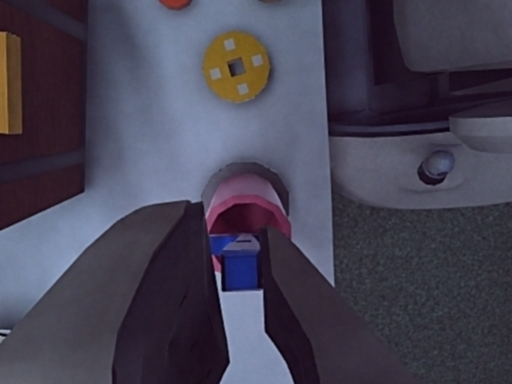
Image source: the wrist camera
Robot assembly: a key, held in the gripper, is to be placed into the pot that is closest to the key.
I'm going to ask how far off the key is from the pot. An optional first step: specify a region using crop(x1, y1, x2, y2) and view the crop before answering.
crop(110, 74, 420, 384)
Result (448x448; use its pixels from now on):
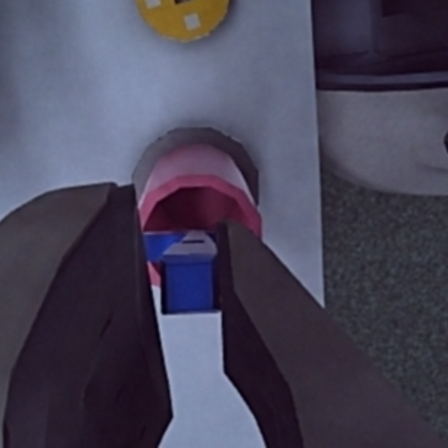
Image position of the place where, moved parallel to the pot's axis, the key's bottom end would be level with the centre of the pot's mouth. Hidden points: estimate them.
(197, 238)
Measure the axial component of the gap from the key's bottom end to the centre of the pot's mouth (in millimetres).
3 mm
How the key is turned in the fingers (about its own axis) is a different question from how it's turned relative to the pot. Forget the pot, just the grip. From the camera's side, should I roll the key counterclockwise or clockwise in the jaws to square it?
counterclockwise
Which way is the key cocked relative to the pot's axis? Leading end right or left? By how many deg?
right, 1°
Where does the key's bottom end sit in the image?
(198, 241)
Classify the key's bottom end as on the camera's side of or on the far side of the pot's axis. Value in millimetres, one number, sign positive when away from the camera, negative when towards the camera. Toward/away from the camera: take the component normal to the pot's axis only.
0
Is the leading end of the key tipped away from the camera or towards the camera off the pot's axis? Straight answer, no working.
away
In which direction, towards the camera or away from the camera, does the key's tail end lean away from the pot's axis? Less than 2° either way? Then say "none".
towards
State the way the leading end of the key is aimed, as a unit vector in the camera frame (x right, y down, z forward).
[-0.02, 0.09, 1.00]
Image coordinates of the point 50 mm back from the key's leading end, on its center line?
(196, 252)
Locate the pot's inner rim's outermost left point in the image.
(142, 240)
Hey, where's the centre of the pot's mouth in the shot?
(197, 238)
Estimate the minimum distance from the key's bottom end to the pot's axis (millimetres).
0 mm
